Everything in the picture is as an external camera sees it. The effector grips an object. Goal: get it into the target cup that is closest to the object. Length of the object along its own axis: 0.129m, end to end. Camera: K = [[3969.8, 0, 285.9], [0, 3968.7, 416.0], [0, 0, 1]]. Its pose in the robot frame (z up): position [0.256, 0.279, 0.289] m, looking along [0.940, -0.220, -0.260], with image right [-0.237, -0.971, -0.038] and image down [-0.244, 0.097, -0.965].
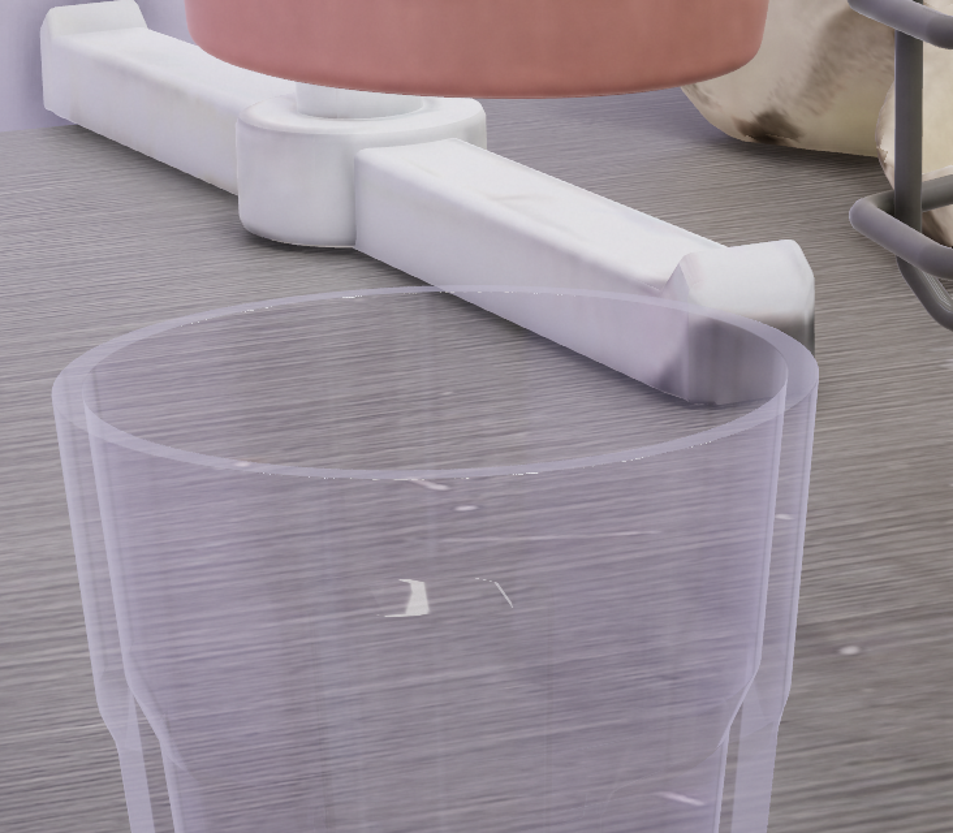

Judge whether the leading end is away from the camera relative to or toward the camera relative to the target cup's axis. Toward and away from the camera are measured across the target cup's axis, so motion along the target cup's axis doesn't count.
Toward
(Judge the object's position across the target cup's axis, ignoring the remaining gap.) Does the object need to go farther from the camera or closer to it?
Farther from the camera, by 1.0 mm.
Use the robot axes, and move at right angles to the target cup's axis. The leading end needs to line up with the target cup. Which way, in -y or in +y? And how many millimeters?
4.8 mm +y
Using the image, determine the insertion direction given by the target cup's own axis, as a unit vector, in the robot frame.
[0.00, 0.00, -1.00]
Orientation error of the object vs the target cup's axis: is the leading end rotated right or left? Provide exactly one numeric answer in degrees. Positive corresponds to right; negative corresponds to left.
-3
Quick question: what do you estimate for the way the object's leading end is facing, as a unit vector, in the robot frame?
[0.02, 0.05, -1.00]
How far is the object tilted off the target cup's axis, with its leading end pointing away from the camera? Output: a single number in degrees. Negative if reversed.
0
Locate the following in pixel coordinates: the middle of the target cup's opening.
(433, 373)
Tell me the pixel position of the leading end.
(473, 55)
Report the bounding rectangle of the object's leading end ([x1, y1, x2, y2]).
[193, 8, 754, 107]
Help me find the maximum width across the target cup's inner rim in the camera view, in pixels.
701
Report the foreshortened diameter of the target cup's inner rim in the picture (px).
177
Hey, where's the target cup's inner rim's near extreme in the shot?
(434, 470)
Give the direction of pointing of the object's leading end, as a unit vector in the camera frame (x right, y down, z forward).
[-0.02, 0.96, 0.26]
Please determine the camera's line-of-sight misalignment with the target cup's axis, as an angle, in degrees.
76
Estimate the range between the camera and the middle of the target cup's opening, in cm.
43.5 cm
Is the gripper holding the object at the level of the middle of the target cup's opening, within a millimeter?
No
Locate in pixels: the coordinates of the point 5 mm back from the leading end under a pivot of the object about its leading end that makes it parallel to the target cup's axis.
(472, 8)
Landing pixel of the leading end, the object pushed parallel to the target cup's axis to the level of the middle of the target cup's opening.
(481, 374)
